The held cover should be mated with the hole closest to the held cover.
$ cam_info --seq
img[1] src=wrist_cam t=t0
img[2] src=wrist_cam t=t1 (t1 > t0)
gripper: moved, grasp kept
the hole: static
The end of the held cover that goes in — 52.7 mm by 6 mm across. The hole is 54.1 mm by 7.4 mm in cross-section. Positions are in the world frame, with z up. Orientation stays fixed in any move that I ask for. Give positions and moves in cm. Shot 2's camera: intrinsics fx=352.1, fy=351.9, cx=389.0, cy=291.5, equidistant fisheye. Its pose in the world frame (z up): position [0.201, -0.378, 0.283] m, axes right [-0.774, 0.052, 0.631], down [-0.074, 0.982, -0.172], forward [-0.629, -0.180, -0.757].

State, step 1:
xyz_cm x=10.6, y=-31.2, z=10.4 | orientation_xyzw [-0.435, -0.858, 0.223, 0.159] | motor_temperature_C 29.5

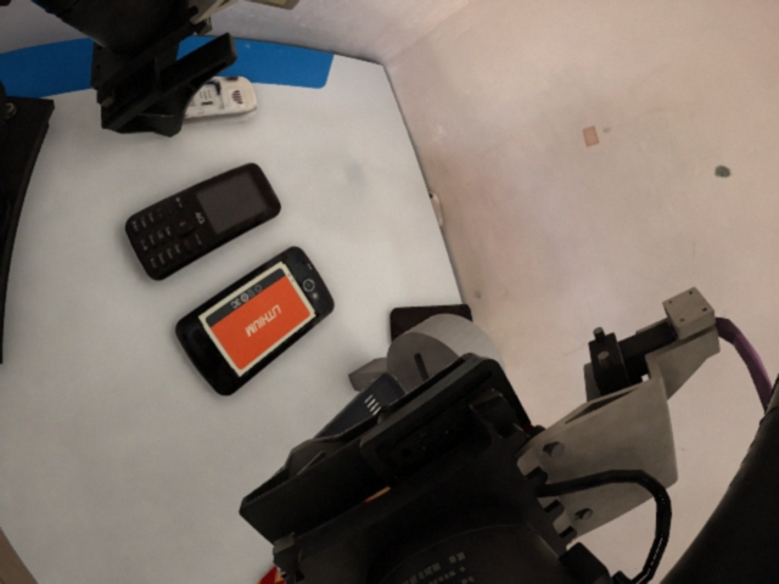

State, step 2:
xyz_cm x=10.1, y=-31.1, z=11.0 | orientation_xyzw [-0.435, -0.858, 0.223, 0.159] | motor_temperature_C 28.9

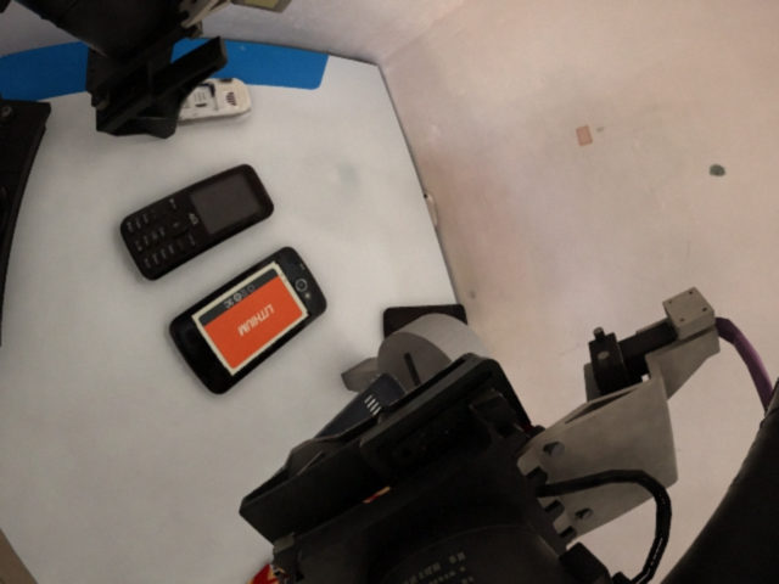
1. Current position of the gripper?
x=10.1, y=-31.1, z=11.0
